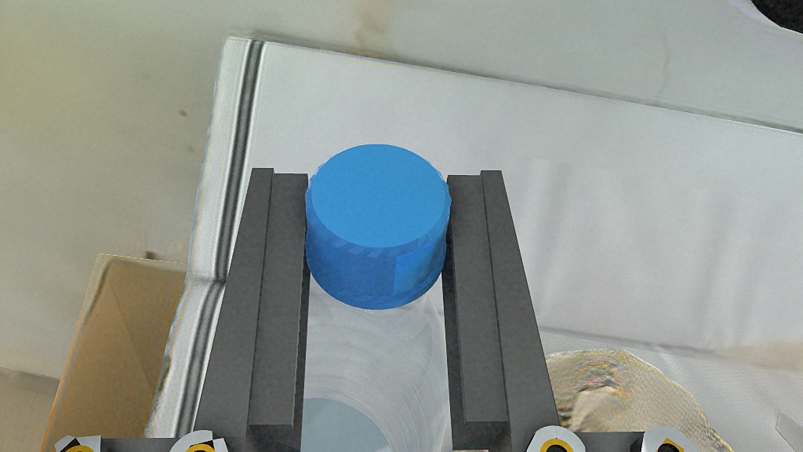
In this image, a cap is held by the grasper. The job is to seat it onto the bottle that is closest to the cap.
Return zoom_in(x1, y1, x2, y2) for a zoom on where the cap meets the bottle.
zoom_in(260, 180, 450, 370)
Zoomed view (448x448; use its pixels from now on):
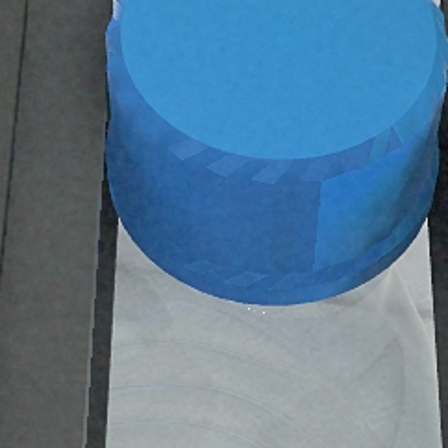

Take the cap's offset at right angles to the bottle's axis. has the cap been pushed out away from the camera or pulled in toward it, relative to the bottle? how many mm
pushed out away from the camera, 1.2 mm

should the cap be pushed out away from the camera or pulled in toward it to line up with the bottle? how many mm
pulled in toward the camera, 1.2 mm

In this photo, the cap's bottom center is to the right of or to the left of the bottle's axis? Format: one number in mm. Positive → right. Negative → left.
-1.9

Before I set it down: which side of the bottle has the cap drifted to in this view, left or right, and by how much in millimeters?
Left, 1.9 millimeters

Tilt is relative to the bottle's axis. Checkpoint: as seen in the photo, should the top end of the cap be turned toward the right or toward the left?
right

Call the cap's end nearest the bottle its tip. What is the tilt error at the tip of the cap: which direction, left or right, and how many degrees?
Right, 7°

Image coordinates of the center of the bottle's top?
(281, 200)

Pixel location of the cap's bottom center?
(272, 162)

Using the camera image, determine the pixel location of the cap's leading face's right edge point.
(433, 196)

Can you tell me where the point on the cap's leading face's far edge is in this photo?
(308, 39)

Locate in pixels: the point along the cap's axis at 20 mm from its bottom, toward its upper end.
(279, 37)

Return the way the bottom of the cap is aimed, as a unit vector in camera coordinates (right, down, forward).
[-0.06, 0.59, 0.80]

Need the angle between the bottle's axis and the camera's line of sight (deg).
33°

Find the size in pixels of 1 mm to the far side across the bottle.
8.2

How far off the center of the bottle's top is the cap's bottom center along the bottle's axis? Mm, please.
4.3 mm

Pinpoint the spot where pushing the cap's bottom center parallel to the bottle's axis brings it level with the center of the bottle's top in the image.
(266, 186)

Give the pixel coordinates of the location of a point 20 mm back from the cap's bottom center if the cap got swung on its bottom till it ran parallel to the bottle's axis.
(306, 40)
